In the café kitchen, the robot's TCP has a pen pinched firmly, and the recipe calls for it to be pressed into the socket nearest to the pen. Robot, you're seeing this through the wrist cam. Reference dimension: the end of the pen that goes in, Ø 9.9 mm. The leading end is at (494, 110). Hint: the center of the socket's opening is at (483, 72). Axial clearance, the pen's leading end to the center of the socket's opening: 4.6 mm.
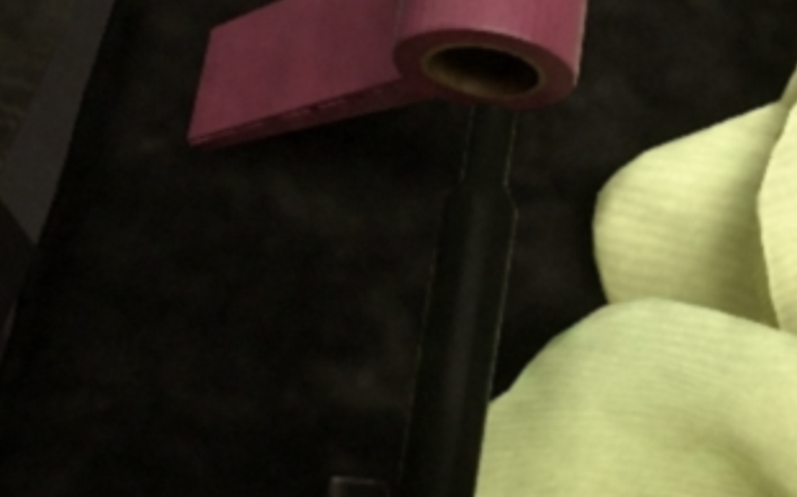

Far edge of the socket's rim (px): (480, 94)
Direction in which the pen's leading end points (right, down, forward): [0.15, -0.98, 0.14]
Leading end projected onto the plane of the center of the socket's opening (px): (499, 79)
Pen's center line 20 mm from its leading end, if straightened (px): (473, 253)
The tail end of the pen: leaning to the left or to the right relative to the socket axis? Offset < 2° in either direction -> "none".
none
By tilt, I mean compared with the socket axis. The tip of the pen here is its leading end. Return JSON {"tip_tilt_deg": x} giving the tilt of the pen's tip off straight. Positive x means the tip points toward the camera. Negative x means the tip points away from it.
{"tip_tilt_deg": 8}
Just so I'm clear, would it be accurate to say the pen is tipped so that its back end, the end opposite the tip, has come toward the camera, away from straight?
No
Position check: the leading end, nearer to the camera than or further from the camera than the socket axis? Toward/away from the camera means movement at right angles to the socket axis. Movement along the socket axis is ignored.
Further
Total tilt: 8°
